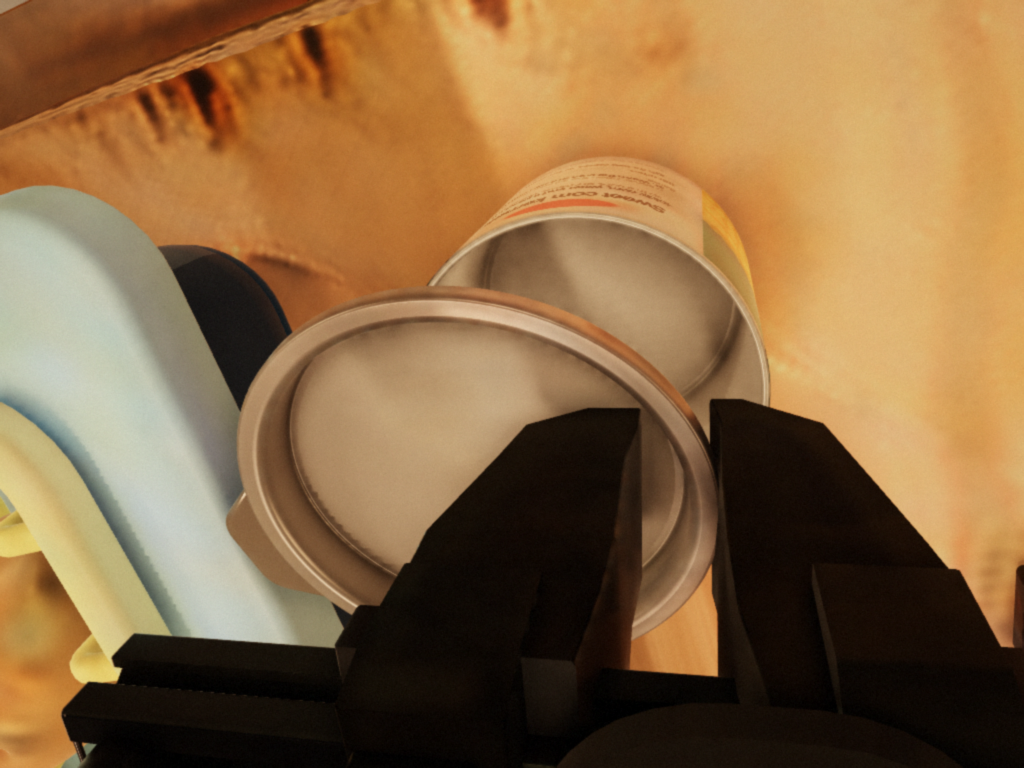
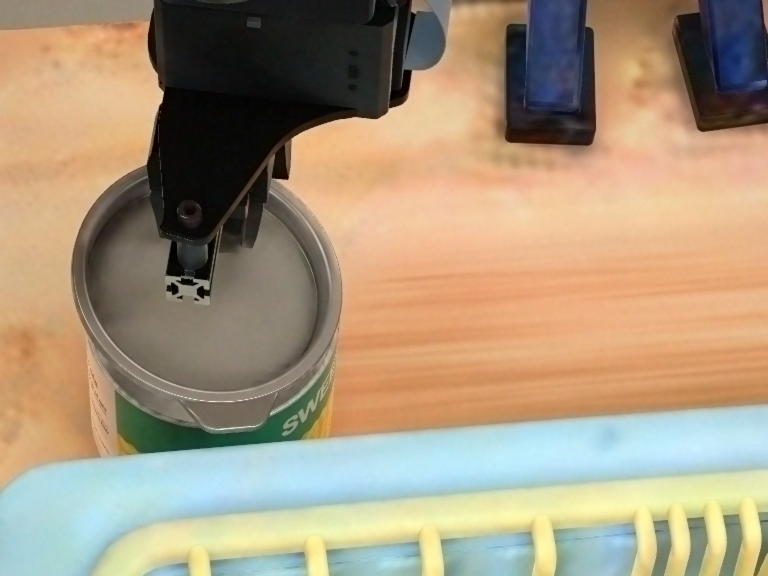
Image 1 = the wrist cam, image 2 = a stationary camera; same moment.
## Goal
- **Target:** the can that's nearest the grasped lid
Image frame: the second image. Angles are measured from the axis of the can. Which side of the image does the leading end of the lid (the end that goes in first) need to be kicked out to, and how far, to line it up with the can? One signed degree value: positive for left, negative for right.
-11°

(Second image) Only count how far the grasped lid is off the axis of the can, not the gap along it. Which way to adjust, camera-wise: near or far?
Far.

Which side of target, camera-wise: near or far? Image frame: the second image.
Near.

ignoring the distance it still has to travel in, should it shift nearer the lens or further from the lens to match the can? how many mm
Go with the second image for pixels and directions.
further from the lens, 9.0 mm

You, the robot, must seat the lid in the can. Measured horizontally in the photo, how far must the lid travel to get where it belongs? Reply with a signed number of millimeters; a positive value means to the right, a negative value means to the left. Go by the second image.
+2.6 mm
